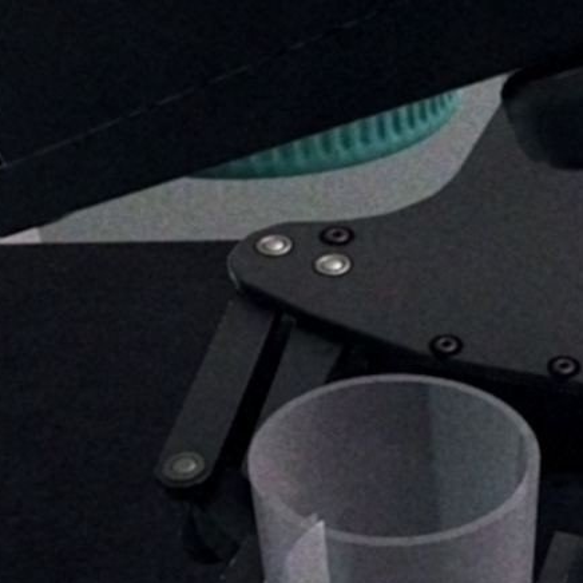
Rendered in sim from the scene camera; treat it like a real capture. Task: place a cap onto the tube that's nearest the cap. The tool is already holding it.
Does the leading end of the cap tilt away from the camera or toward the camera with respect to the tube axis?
away

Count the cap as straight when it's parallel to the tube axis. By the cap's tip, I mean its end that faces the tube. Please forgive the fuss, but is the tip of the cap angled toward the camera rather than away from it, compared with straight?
No

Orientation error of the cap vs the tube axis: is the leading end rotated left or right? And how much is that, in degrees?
4 deg right

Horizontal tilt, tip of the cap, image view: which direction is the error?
Right

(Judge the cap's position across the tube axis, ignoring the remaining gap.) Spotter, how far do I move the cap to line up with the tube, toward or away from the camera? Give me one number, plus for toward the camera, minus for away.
+10.2 mm

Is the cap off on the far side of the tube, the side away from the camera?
Yes

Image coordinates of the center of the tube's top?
(398, 451)

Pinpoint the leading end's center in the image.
(260, 93)

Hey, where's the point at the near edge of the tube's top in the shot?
(410, 544)

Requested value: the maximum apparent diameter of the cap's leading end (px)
425

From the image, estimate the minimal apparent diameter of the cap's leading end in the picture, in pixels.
155

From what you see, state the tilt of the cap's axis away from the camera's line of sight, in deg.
69

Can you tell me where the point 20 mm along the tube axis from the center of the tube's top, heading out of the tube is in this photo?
(391, 268)

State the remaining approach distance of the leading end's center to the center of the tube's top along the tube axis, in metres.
0.0314 m

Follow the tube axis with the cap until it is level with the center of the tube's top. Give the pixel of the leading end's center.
(293, 398)
